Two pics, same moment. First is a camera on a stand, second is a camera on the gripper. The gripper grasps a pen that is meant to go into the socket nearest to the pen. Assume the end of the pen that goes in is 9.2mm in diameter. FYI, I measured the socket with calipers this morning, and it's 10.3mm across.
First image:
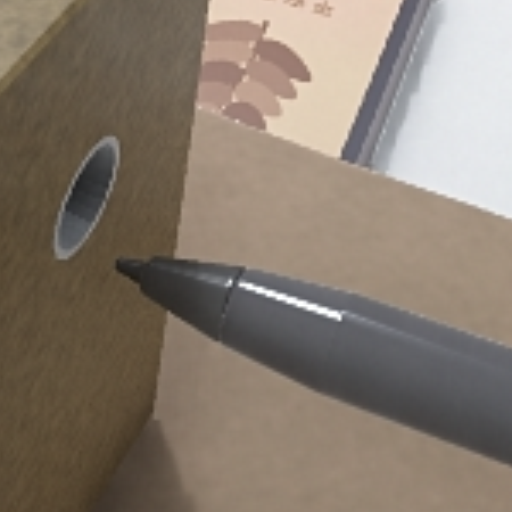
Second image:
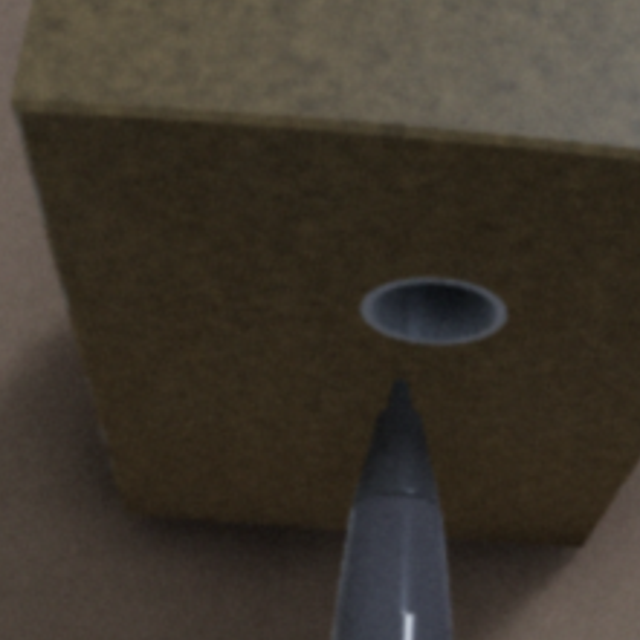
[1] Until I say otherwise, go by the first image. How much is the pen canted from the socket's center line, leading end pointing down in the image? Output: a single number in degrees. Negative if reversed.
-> 3
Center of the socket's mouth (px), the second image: [433, 312]
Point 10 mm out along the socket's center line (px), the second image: [428, 425]
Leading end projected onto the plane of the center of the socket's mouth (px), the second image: [403, 332]
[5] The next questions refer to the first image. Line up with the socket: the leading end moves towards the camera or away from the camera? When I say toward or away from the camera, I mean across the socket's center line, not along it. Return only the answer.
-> Towards
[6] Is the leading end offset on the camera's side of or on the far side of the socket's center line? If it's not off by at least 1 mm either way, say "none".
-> Far side
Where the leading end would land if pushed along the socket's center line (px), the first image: [73, 244]
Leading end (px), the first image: [114, 262]
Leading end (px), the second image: [400, 378]
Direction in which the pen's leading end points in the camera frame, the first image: [-0.93, -0.27, 0.26]
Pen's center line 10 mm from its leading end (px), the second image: [397, 488]
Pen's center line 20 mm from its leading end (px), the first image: [319, 336]
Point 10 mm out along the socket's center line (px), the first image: [185, 239]
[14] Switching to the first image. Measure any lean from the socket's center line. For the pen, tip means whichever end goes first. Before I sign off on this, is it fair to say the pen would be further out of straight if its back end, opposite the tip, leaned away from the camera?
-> No
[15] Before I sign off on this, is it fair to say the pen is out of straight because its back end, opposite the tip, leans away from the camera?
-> No
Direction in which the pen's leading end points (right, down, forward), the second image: [0.03, -0.91, 0.42]
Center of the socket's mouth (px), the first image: [87, 197]
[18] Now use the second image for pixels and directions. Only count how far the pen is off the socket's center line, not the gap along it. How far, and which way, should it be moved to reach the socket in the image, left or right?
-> 2 mm right
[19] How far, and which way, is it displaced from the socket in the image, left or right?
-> 2 mm left
